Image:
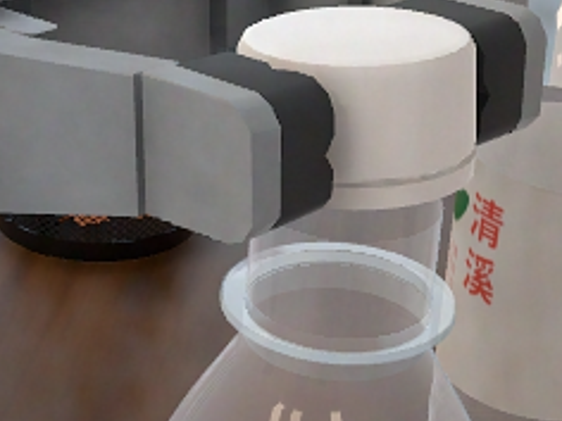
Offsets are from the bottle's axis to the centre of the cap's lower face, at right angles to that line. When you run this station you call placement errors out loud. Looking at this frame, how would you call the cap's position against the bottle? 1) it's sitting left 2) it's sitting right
2

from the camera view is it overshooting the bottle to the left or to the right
to the right

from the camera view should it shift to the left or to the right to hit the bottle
to the left

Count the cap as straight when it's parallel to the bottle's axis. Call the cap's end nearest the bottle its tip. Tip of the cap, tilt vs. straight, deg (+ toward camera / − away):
5°

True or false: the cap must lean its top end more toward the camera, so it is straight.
True

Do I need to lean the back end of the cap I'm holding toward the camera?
Yes.

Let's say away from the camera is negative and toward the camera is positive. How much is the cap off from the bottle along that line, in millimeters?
+3.6 mm

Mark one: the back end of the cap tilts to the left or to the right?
left

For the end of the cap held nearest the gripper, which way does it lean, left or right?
left
